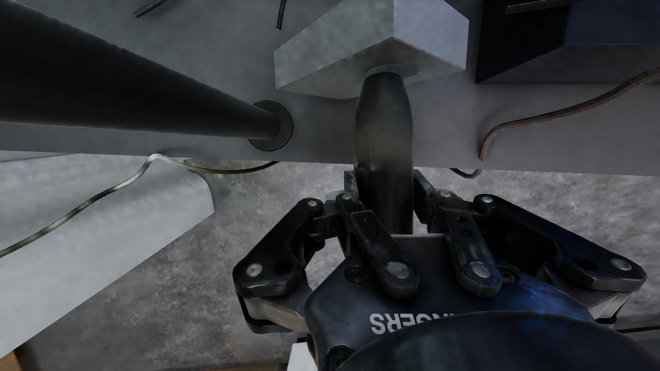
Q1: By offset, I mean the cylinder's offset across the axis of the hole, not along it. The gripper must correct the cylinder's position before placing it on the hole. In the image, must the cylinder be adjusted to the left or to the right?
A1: To the right
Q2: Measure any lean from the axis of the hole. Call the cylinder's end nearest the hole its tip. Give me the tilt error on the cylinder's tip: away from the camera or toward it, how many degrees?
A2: Away from the camera, 5°
